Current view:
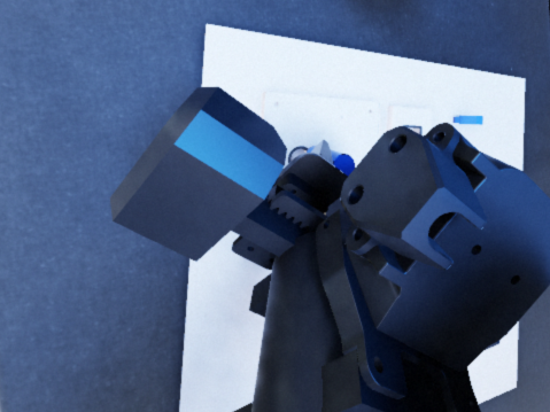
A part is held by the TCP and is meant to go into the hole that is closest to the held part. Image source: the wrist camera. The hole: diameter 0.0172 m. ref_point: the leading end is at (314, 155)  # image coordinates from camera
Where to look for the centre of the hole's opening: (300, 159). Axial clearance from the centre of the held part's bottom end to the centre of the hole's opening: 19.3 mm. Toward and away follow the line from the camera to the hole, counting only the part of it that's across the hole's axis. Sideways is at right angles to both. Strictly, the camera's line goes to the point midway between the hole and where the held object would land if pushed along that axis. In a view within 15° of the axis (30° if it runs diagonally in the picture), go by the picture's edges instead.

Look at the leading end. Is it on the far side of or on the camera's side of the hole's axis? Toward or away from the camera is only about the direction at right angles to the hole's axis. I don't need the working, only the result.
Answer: Far side
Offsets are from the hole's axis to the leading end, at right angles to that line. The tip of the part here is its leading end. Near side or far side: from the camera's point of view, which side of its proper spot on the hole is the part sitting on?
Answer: Far side
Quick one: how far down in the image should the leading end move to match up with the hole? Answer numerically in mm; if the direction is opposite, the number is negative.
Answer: 6
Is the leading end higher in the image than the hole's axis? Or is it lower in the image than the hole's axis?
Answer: Higher
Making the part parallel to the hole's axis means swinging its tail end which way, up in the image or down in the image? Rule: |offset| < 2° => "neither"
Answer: neither
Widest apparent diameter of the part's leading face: 21 px
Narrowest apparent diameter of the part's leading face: 19 px
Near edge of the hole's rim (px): (291, 156)
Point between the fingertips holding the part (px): (328, 151)
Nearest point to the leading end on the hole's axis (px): (308, 162)
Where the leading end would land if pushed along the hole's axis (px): (306, 153)
